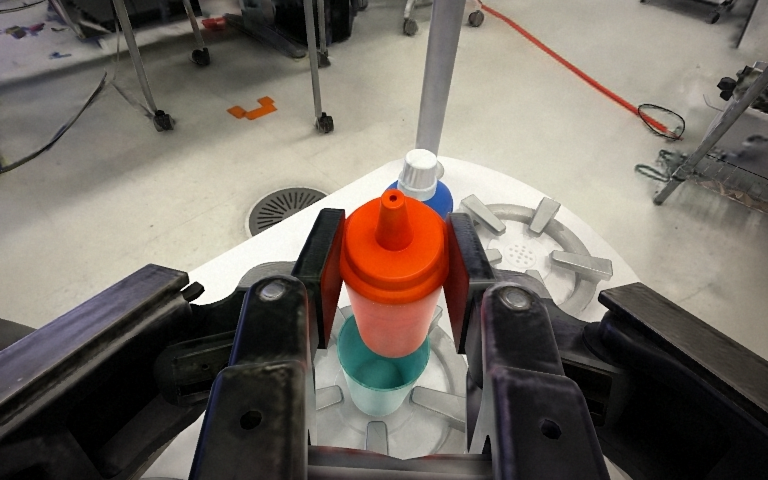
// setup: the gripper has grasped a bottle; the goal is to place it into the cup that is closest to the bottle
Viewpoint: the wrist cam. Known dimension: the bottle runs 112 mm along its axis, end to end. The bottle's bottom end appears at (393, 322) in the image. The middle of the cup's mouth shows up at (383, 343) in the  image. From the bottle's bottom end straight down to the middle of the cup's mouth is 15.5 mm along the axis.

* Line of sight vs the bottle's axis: 15°
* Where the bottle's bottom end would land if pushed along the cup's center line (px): (391, 335)
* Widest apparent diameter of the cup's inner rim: 89 px
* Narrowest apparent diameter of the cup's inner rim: 83 px

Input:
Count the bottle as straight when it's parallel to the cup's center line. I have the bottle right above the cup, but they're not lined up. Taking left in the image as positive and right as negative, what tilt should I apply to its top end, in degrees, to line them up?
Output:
-2°

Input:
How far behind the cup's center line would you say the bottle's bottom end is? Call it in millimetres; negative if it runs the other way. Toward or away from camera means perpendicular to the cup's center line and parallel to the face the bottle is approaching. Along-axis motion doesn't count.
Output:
4.8
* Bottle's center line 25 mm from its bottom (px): (393, 307)
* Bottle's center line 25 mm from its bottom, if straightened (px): (397, 295)
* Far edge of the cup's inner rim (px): (389, 304)
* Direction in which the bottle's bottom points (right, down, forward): [0.02, 0.46, 0.89]
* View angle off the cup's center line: 25°

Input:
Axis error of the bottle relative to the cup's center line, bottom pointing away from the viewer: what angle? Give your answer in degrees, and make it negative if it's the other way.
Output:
13

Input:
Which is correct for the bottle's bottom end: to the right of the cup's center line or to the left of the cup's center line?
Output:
Right

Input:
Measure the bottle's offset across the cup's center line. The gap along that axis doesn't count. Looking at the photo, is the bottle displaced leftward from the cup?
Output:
No
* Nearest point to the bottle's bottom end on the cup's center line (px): (385, 329)
